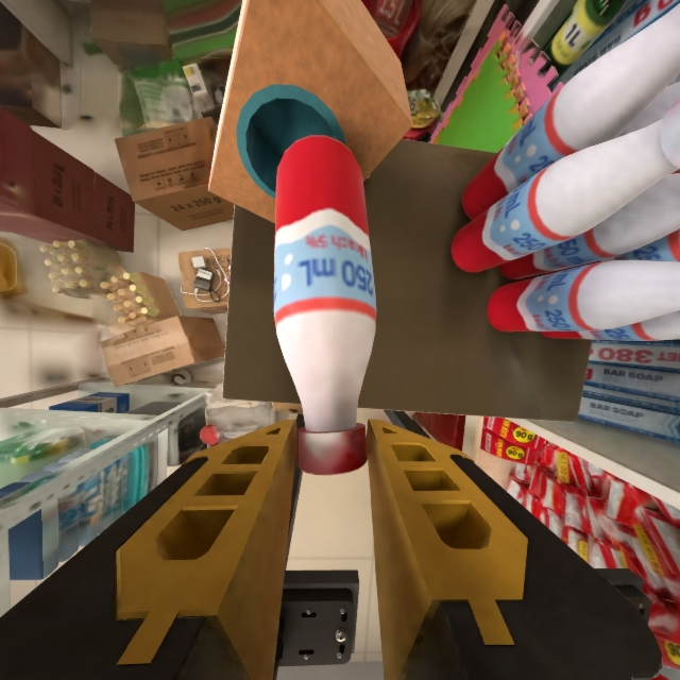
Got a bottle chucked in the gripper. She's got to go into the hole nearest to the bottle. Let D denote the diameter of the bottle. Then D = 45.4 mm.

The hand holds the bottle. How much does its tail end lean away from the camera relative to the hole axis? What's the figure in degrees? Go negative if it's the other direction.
+1
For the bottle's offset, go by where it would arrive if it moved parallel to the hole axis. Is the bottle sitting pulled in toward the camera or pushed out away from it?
Pushed out away from the camera, 3.8 mm.
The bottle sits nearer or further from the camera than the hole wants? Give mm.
Further, 3.8 mm.
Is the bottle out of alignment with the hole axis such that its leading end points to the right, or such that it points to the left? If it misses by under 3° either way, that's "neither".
neither
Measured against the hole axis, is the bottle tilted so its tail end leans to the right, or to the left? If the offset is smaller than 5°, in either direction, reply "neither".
neither
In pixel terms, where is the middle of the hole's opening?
[294, 159]
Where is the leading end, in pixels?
[320, 180]
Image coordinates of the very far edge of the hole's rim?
[297, 200]
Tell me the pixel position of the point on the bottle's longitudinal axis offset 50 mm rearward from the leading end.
[323, 260]
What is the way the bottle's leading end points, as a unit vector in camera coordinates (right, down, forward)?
[-0.06, -0.97, 0.25]
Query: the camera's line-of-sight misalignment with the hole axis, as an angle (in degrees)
34°
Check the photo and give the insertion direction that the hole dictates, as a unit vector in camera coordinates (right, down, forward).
[-0.05, -0.96, 0.27]
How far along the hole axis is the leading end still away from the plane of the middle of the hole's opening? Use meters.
0.0078 m
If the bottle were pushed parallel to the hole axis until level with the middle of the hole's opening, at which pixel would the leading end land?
[319, 170]
